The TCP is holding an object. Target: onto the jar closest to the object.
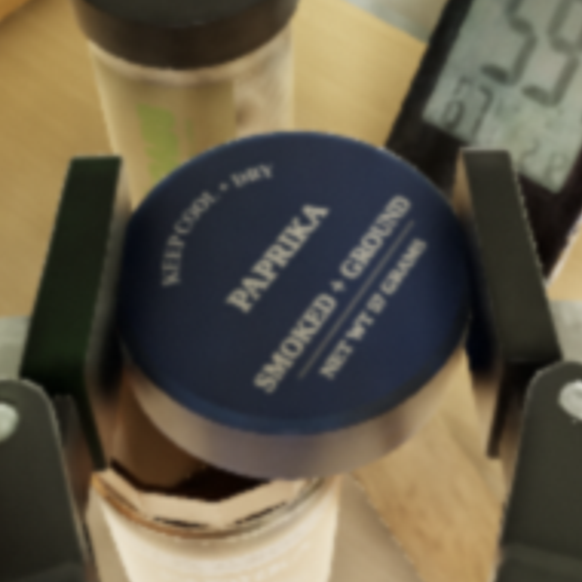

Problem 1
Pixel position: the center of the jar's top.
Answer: [210, 360]
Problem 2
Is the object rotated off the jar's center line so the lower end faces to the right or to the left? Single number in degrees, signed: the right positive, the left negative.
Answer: 0
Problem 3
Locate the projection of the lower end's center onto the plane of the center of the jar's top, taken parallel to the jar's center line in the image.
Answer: [294, 357]
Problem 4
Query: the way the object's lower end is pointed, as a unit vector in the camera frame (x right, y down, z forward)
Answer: [-0.03, 0.67, 0.74]
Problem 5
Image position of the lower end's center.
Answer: [294, 315]
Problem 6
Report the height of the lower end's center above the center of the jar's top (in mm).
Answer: 13.2 mm
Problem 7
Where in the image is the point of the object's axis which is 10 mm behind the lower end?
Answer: [293, 276]
